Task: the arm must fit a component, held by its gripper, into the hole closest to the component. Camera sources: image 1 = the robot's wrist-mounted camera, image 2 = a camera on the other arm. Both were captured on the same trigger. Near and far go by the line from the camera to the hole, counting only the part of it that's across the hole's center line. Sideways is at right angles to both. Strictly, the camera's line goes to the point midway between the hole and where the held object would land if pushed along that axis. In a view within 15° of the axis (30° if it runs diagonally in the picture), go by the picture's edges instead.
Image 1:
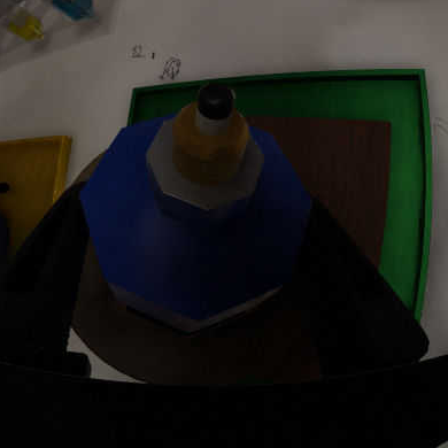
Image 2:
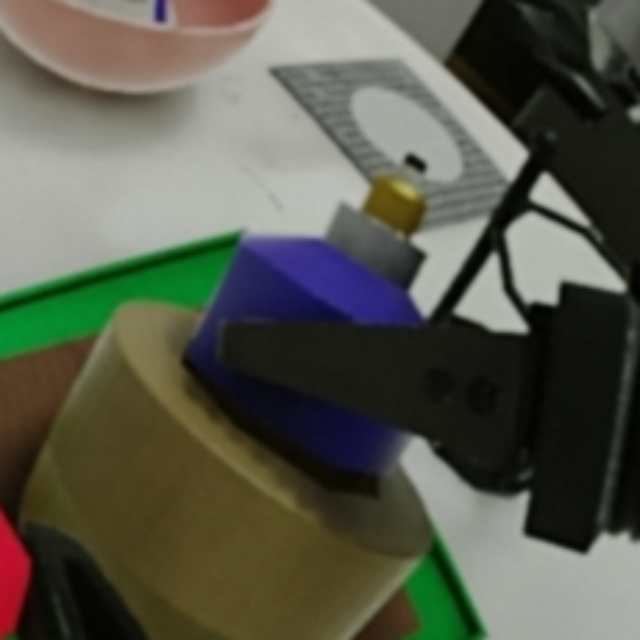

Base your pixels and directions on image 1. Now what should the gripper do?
Tilt the component's rear end 4° toward the viewer, pivoting on its leading end. Move the component 0.7 mm toward the viewer. Then push it straight in.
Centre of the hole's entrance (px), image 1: (189, 243)
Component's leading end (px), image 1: (190, 239)
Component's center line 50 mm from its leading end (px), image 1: (204, 168)
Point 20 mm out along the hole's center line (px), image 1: (192, 227)
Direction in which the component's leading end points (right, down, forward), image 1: [-0.02, 0.51, 0.86]
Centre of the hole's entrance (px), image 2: (284, 412)
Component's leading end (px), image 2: (290, 401)
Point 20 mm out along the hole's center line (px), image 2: (323, 355)
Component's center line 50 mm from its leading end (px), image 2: (375, 244)
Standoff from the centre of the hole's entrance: 3.7 mm
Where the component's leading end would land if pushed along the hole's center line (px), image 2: (283, 411)
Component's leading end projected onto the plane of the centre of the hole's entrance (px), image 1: (190, 242)
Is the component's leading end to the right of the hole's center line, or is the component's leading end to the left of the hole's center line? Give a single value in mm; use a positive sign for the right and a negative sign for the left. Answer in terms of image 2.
-0.6
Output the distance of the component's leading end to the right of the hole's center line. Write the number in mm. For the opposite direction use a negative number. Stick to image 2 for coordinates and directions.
-0.6
